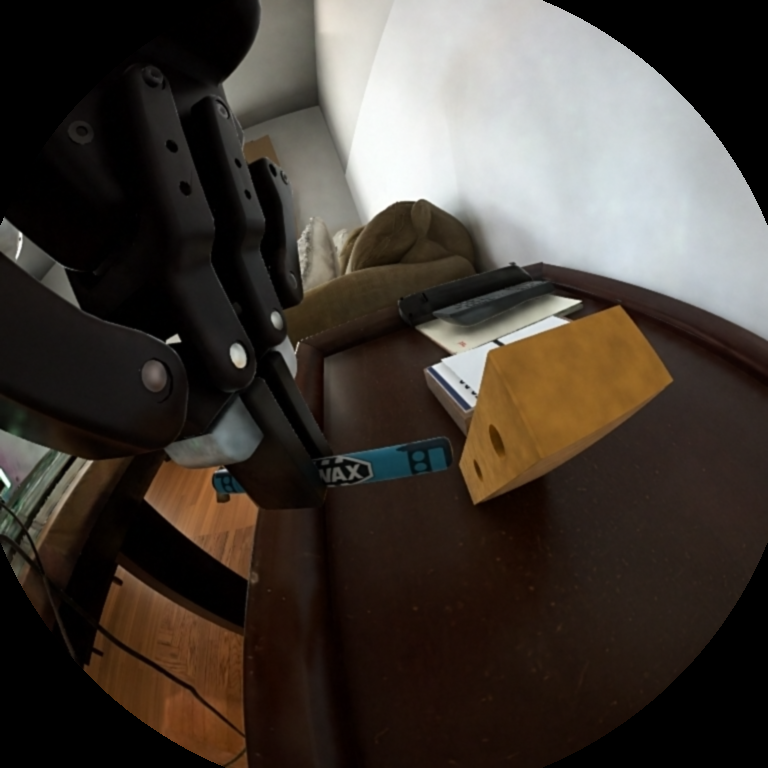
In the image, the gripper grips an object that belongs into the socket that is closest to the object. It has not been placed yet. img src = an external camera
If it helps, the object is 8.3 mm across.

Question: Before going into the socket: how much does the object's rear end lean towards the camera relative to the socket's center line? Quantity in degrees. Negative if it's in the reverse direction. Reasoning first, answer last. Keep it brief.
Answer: If it were straight, the object would be seen about 83° from end-on
It's seen about 89° from end-on
Its rear end leans 89 - 83 = 6° away from the camera, so its leading end points towards the camera
Final answer: -6

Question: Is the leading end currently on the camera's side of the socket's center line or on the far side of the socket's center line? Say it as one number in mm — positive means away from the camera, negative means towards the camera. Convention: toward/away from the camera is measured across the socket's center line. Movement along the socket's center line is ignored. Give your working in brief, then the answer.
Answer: Leading end at (452, 450), socket at (496, 442)
Gap along the axis ≈ 12.2 mm
Pushed straight in, it lands at (496, 433)
Its miss has a component of 3.1 px towards the camera
Scale that way ≈ 1.07 px/mm
Offset = 3.1 / 1.07 = 2.9 mm
Final answer: -2.9

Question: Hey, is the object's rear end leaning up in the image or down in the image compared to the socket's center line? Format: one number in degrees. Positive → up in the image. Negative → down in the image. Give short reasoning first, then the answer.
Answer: Leading end at (452, 450)
50 mm back along its center line: (278, 476)
If it were straight, that would be at (273, 503)
The difference has a component of 26.2 px up in the image
At about 3.49 px/mm, that's 26.2 / 3.49 = 7.5 mm
Its rear end leans asin(7.5 / 50) = 9° that way, so its leading end points down in the image
Final answer: 9
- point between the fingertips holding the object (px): (297, 484)
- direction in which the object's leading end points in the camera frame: [0.96, -0.22, -0.17]
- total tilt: 11°
